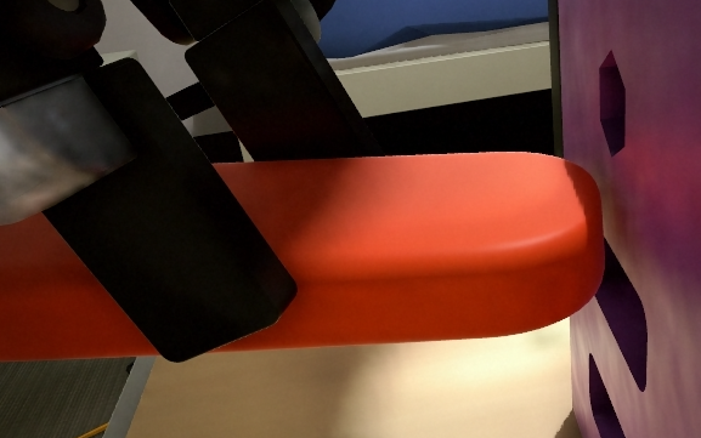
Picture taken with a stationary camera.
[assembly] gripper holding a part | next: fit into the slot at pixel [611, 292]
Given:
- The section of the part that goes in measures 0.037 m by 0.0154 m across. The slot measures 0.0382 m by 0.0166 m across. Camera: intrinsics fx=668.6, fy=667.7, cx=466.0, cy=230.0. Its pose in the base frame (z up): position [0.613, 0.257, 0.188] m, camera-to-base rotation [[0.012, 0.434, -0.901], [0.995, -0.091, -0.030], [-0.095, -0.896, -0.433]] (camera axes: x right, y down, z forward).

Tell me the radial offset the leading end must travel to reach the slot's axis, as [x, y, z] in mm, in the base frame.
[-3.7, -0.2, -13.8]

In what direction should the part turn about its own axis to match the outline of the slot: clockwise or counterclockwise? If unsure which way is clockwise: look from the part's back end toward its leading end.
Counterclockwise

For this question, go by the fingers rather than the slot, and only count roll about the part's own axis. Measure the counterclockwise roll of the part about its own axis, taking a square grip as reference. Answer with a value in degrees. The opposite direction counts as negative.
-3

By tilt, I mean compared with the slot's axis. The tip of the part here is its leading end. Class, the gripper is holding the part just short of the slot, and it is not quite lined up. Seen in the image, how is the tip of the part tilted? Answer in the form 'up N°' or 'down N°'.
down 5°

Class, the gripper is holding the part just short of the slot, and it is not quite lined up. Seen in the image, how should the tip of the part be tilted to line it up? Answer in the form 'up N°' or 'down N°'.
up 5°

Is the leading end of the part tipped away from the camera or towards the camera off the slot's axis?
Towards

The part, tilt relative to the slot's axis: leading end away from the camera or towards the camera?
Towards

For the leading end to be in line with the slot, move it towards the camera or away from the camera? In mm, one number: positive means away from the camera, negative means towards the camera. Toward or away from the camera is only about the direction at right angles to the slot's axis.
10

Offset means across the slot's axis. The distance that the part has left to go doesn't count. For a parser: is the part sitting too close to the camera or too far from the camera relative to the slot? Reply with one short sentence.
It is too close to the camera.

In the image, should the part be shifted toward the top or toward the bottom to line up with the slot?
Toward the bottom

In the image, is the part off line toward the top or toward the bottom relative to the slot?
Toward the top

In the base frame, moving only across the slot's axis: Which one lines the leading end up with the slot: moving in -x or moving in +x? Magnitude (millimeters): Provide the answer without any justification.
-x, 4 mm
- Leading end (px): (603, 230)
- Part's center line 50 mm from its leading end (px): (304, 244)
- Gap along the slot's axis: 2 mm
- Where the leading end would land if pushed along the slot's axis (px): (618, 228)
